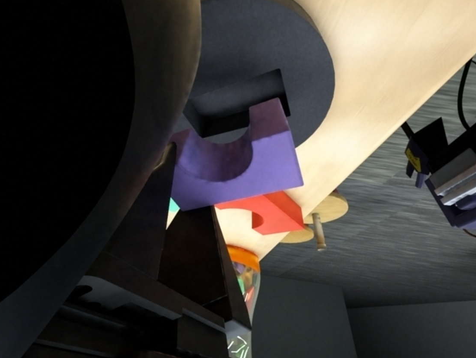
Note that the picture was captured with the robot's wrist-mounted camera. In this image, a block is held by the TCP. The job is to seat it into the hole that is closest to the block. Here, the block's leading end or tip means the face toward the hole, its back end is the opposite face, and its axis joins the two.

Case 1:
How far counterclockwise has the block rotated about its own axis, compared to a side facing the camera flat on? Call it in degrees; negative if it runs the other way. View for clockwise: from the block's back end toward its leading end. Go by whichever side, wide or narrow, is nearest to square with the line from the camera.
+27
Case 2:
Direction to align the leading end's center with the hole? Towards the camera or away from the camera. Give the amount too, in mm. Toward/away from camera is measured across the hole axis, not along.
0.1 mm towards
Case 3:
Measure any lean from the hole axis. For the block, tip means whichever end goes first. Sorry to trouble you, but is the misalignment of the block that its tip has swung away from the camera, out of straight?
Yes
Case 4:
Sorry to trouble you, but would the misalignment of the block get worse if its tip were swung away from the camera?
Yes
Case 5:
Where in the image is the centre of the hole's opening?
[233, 109]
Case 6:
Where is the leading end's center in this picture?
[229, 140]
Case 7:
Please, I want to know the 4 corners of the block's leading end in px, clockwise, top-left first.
[168, 135], [278, 96], [291, 145], [193, 172]
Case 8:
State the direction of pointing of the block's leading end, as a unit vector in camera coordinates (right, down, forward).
[0.08, -0.62, 0.78]
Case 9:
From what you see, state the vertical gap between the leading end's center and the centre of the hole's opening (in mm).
32.4
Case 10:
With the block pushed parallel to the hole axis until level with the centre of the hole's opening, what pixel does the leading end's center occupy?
[232, 109]
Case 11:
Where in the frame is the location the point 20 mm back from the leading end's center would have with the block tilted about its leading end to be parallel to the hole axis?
[227, 164]
